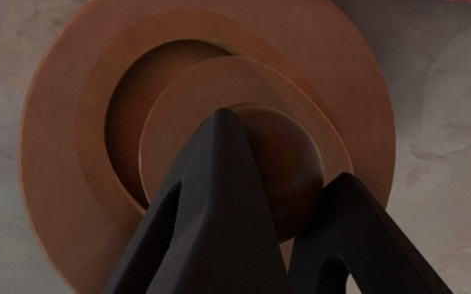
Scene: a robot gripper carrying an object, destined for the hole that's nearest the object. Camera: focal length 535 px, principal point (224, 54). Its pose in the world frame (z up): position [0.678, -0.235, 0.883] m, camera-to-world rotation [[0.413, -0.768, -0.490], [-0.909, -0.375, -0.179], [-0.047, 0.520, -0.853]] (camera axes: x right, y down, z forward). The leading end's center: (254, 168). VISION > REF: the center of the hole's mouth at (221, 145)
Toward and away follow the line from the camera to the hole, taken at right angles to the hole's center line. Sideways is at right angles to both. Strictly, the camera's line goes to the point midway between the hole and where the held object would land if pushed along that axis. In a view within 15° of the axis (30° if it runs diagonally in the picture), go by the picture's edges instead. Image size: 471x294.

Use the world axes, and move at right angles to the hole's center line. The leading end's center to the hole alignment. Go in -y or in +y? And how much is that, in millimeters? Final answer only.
6.2 mm +y
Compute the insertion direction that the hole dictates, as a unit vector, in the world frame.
[-0.62, 0.00, -0.79]
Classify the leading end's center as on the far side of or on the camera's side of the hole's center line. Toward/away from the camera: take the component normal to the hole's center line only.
far side
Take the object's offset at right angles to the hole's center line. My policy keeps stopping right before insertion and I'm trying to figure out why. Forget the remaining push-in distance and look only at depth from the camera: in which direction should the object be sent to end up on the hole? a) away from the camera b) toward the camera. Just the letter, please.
b
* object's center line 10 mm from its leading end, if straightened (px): (269, 176)
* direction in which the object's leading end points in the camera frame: [-0.31, -0.01, 0.95]
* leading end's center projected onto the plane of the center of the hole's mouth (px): (245, 163)
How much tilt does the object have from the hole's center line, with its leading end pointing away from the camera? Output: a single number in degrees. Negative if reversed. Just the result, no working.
-6.8
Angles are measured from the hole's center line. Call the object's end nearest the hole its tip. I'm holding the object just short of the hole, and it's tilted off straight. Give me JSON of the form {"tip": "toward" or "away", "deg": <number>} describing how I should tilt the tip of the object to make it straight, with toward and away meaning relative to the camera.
{"tip": "away", "deg": 6.8}
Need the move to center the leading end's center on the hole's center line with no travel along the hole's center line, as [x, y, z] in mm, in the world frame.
[1.4, 6.2, -1.1]
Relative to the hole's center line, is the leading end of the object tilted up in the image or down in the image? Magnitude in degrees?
1.2 degrees up
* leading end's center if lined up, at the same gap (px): (230, 149)
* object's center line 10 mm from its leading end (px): (274, 179)
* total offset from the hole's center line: 6.5 mm
